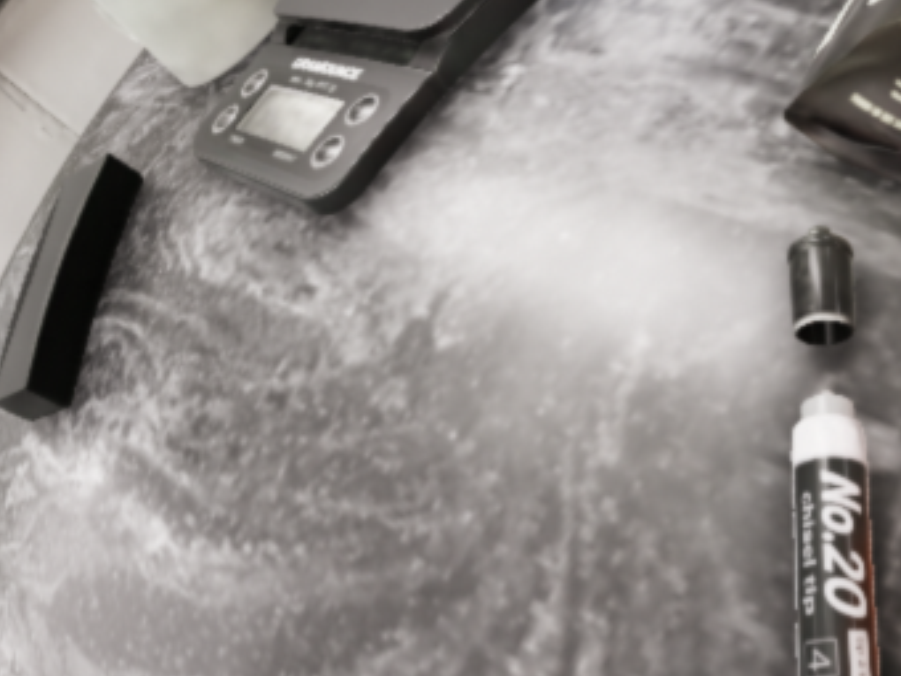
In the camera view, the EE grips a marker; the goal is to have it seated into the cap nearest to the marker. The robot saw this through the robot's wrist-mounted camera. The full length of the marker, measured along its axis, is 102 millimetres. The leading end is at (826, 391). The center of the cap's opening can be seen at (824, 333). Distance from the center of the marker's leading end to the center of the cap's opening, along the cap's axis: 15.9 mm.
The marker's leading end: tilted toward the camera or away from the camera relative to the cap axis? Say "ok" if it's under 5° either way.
away
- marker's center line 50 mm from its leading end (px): (834, 591)
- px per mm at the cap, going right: 4.0
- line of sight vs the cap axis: 63°
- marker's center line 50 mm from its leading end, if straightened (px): (838, 596)
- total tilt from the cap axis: 7°
